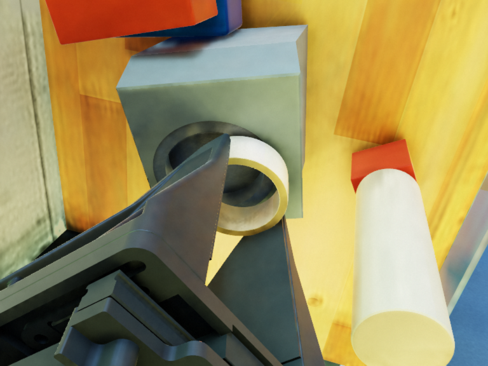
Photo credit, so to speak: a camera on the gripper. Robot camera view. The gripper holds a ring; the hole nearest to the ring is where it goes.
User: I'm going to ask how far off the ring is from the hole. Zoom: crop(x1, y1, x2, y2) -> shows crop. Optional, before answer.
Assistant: crop(70, 50, 370, 350)
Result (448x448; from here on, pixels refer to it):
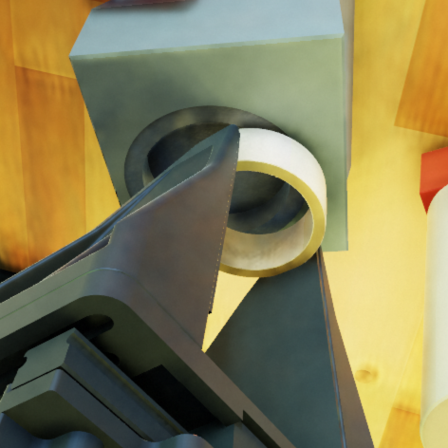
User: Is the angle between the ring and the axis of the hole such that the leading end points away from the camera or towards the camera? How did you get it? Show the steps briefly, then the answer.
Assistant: If it were straight, the ring would be seen about 41° from end-on
It's seen about 37° from end-on
Its rear end leans 41 - 37 = 4° towards the camera, so its leading end points away from the camera
So: Away
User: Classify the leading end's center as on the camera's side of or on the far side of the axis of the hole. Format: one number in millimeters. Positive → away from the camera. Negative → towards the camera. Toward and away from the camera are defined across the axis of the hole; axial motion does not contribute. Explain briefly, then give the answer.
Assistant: Leading end at (254, 189), hole at (216, 182)
Gap along the axis ≈ 3.0 mm
Pushed straight in, it lands at (254, 182)
Its miss has a component of 4.0 px towards the camera
Scale that way ≈ 2.68 px/mm
Offset = 4.0 / 2.68 = 1.5 mm
So: -1.5
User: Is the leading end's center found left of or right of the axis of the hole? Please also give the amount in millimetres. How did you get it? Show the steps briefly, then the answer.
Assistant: Leading end at (254, 189), hole at (216, 182)
Gap along the axis ≈ 3.0 mm
Pushed straight in, it lands at (254, 182)
Its miss has a component of 38.3 px right
Scale that way ≈ 3.55 px/mm
Offset = 38.3 / 3.55 = 10.8 mm
So: Right, 10.8 mm
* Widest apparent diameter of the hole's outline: 148 px
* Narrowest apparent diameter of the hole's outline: 111 px
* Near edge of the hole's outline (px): (219, 122)
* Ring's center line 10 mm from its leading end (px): (251, 211)
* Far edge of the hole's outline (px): (213, 234)
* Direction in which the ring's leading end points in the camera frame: [0.08, -0.60, 0.79]
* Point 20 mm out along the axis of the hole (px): (210, 233)
